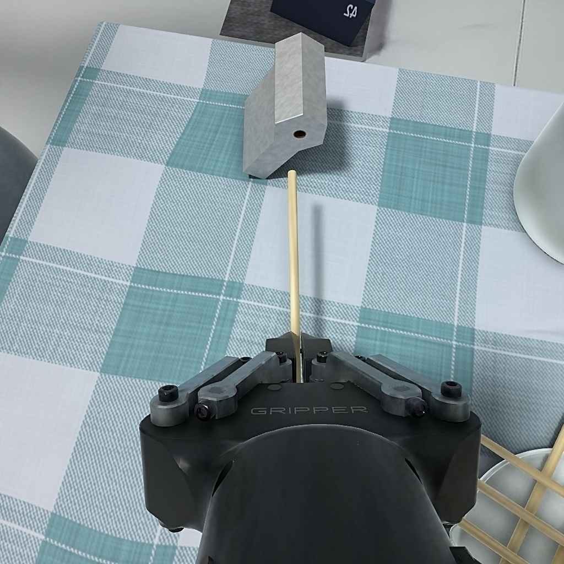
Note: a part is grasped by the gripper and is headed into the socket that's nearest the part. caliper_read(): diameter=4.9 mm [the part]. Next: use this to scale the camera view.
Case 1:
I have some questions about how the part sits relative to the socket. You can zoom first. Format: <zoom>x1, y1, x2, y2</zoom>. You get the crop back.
<zoom>240, 110, 350, 220</zoom>
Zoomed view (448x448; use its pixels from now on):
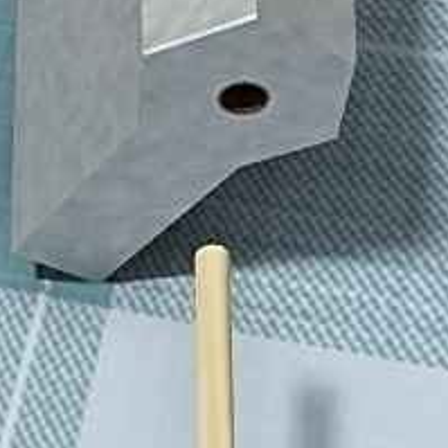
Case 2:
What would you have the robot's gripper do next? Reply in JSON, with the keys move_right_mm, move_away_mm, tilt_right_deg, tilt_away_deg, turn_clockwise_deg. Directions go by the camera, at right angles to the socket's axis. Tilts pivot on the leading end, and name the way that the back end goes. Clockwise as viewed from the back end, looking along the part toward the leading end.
{"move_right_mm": 4.8, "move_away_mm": -0.9, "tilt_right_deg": 0, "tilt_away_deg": -5, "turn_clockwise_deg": 0}
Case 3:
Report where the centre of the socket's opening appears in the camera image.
(243, 98)
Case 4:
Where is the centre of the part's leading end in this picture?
(212, 251)
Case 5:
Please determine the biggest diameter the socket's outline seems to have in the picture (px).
47
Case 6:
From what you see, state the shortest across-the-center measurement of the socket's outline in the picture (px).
29
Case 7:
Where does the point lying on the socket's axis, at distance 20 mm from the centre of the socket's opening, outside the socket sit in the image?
(245, 216)
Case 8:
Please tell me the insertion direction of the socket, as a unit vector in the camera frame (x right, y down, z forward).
[0.00, -0.95, 0.31]
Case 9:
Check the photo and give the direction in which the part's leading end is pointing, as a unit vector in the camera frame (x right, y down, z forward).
[-0.01, -0.97, 0.23]
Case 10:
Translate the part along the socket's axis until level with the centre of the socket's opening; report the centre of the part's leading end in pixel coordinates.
(211, 103)
